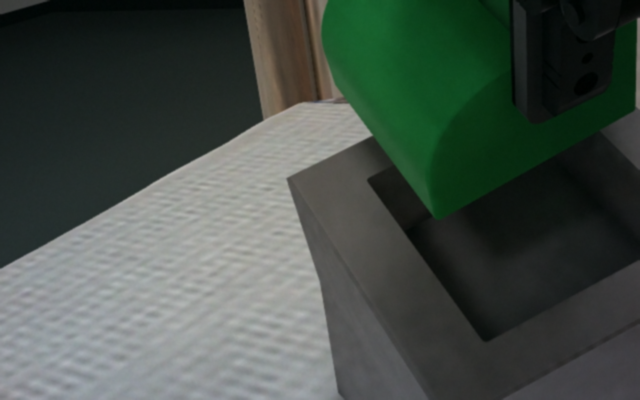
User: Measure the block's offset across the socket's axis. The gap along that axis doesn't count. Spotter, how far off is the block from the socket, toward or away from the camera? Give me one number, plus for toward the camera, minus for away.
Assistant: -32 mm
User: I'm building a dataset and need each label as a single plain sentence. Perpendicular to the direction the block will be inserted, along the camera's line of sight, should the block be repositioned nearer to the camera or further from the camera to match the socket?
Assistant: It should be repositioned nearer to the camera.
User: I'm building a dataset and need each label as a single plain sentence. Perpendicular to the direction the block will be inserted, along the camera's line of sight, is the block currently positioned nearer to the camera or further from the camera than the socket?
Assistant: It is positioned further from the camera.
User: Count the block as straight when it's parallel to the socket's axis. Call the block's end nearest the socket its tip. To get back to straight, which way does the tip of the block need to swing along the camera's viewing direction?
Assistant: Toward the camera
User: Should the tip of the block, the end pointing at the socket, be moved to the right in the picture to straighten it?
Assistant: No
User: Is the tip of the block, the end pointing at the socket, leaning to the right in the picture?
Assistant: Yes
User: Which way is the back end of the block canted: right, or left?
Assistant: It's canted left.
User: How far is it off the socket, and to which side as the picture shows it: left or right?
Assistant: 11 mm to the left
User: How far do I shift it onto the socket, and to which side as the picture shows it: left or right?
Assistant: 11 mm to the right
